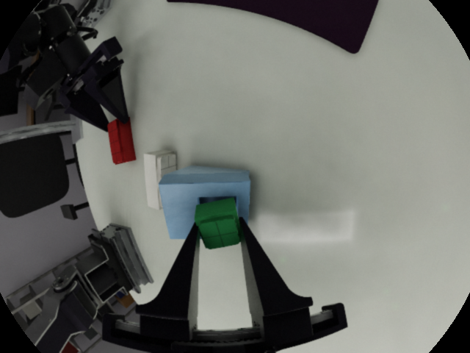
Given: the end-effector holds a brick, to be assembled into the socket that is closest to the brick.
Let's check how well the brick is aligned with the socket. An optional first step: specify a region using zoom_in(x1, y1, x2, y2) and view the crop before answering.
zoom_in(180, 160, 280, 260)
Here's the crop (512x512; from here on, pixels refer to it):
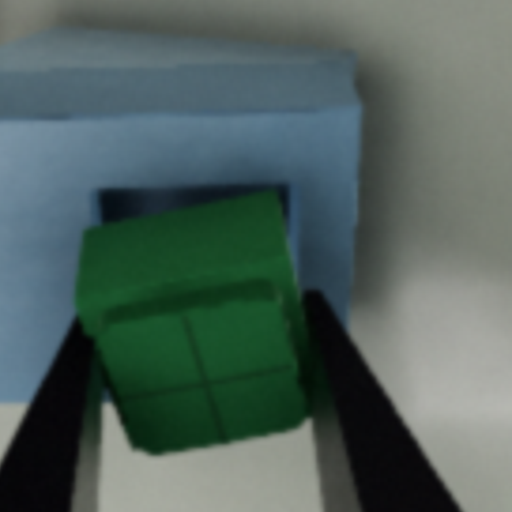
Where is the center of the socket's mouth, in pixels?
(197,273)
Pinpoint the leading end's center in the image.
(200,288)
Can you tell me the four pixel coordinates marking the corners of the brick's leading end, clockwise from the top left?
(81,228), (276,188), (310,341), (134,375)
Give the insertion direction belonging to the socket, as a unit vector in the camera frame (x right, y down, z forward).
[-0.11, -0.39, 0.91]
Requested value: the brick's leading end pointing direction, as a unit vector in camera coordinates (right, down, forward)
[-0.10, -0.39, 0.92]
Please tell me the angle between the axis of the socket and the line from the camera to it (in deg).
35 degrees
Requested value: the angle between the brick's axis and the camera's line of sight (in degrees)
35 degrees
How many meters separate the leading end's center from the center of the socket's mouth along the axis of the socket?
0.0070 m
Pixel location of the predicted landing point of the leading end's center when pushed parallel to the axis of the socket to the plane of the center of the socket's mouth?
(199,265)
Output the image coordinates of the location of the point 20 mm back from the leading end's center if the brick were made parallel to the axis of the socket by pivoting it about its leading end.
(205,366)
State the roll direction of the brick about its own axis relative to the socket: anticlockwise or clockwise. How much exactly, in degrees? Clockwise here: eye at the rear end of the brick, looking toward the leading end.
anticlockwise, 11 degrees
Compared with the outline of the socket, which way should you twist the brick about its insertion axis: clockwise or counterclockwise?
Twist it clockwise.
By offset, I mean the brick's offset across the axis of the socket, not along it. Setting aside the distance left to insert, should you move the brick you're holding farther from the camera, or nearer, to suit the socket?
Farther
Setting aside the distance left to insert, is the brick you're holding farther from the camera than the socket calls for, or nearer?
Nearer
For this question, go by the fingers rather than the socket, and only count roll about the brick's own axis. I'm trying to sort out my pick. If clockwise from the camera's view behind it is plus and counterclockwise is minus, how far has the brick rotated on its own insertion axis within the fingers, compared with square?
-13°
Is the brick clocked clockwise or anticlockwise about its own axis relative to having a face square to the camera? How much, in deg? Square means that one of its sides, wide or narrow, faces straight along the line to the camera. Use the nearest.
anticlockwise, 11 degrees
